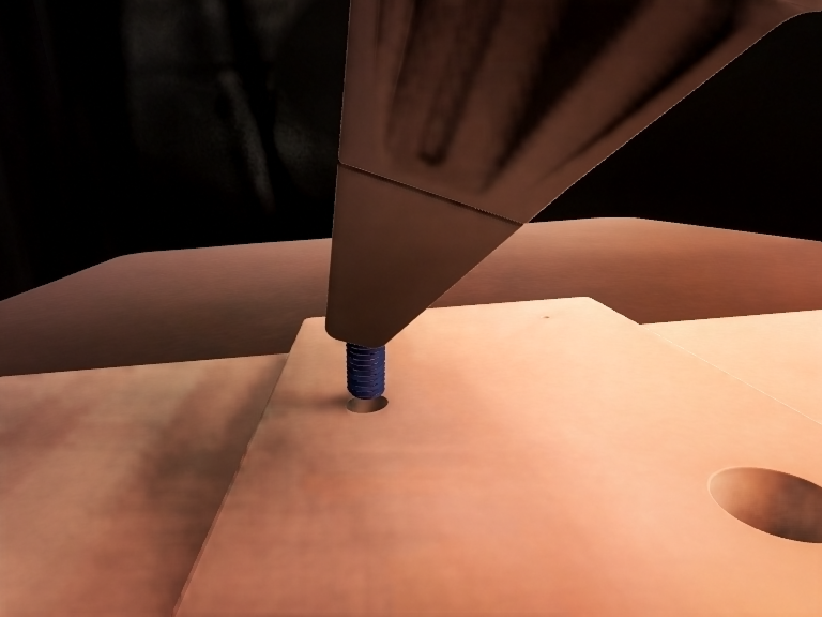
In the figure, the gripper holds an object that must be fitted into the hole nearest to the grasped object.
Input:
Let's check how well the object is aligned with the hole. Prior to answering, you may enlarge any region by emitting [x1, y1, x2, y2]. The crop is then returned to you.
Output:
[320, 340, 430, 450]
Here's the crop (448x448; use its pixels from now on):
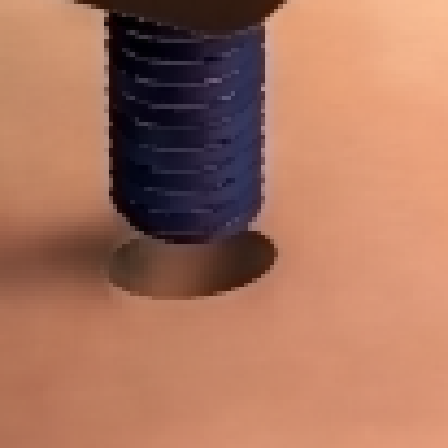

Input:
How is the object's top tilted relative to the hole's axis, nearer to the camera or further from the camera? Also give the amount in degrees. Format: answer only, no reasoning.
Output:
13.4° nearer

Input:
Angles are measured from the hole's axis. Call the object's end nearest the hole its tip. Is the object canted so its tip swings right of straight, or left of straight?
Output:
Left

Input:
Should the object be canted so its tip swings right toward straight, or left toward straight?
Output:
Right
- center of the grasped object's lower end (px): (186, 199)
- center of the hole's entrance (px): (190, 257)
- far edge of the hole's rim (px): (187, 222)
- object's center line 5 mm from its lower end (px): (186, 121)
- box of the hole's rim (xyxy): [106, 222, 274, 295]
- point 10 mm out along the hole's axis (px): (175, 83)
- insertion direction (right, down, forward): [0.06, 0.96, 0.26]
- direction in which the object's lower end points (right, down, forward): [-0.04, 0.88, 0.47]
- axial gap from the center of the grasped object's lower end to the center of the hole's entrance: 3 mm
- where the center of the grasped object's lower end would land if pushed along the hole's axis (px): (192, 258)
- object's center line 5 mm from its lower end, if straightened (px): (179, 111)
